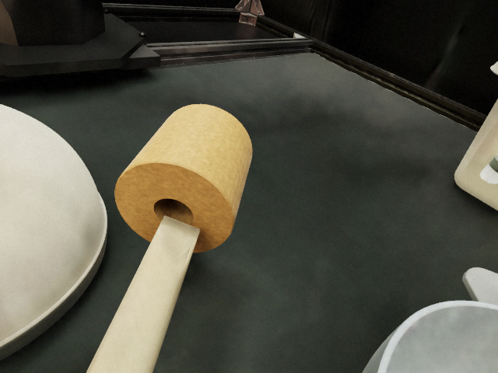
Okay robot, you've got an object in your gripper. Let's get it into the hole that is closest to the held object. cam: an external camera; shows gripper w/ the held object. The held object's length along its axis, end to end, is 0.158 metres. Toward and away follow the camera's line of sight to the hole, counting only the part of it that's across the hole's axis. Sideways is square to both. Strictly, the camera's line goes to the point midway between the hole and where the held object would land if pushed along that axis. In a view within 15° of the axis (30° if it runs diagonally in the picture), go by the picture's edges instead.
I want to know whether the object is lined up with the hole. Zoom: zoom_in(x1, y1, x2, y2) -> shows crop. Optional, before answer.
zoom_in(10, 130, 220, 340)
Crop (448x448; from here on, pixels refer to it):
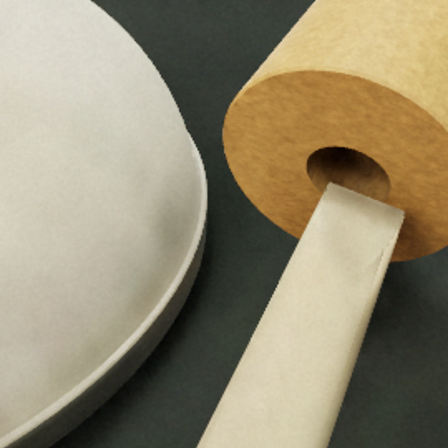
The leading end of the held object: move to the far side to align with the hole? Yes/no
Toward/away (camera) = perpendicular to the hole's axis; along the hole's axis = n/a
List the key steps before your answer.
Leading end at (365, 202), hole at (348, 177)
Gap along the axis ≈ 1.1 mm
Pushed straight in, it lands at (368, 197)
Its miss has a component of 10.4 px to the far side
Scale that way ≈ 4.1 px/mm
Offset = 10.4 / 4.1 = 2.5 mm
Final answer: No
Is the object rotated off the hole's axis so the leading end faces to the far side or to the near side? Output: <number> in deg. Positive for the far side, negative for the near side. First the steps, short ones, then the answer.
If it were straight, the object would be seen about 50° from end-on
It's seen about 36° from end-on
Its back end leans 50 - 36 = 14° to the near side, so its leading end points to the far side
Final answer: +14
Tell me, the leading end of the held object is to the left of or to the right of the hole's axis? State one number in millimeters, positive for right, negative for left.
+4.2
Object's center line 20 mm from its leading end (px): (332, 282)
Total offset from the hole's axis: 4.9 mm
